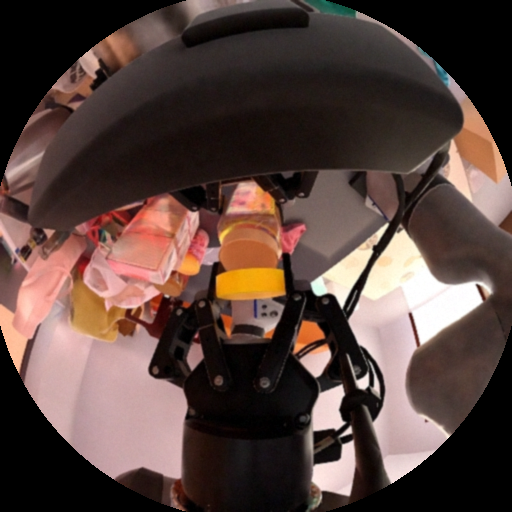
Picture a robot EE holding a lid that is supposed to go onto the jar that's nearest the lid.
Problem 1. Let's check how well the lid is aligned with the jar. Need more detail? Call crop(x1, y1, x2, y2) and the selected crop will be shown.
crop(160, 180, 300, 320)
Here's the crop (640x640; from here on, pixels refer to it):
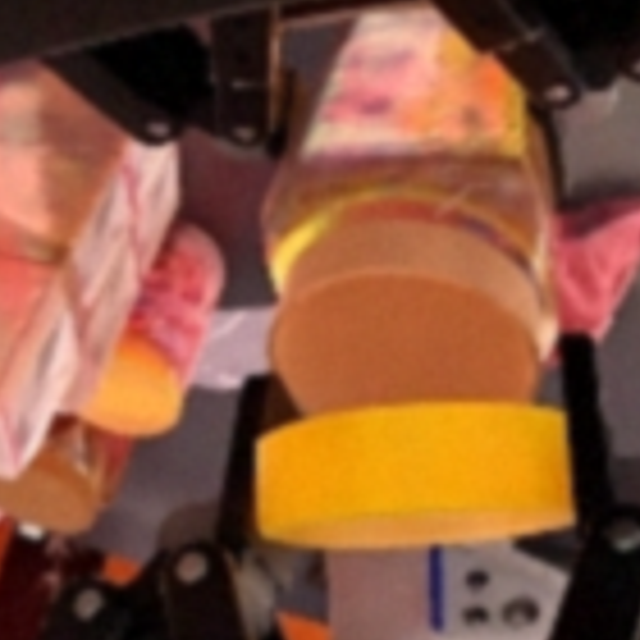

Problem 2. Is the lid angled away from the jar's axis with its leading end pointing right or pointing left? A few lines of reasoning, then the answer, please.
Leading end at (420, 444)
10 mm back along its center line: (423, 499)
If it were straight, that would be at (415, 491)
The difference has a component of 9.9 px right
At about 5.71 px/mm, that's 9.9 / 5.71 = 1.7 mm
Its back end leans asin(1.7 / 10) = 10° that way, so its leading end points left
Final answer: Left

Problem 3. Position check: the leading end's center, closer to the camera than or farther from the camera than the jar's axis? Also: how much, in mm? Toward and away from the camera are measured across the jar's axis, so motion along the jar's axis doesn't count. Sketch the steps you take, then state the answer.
Leading end at (420, 444), jar at (402, 371)
Gap along the axis ≈ 17.4 mm
Pushed straight on, it lands at (428, 371)
Its miss has a component of 2.9 px closer to the camera
Scale that way ≈ 3.32 px/mm
Offset = 2.9 / 3.32 = 0.9 mm
Final answer: 0.9 mm closer

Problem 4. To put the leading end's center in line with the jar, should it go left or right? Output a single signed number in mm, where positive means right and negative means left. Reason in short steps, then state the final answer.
Leading end at (420, 444), jar at (402, 371)
Gap along the axis ≈ 17.4 mm
Pushed straight on, it lands at (428, 371)
Its miss has a component of 25.1 px right
Scale that way ≈ 5.17 px/mm
Offset = 25.1 / 5.17 = 4.9 mm
Final answer: -4.9

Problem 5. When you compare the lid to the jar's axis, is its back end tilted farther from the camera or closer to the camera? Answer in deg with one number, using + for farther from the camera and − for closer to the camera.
23

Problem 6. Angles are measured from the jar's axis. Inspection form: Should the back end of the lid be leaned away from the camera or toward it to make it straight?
The back end should be leaned 23° toward the camera.
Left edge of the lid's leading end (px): (257, 451)
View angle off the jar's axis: 50 deg
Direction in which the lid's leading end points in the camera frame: [-0.07, -0.95, 0.31]
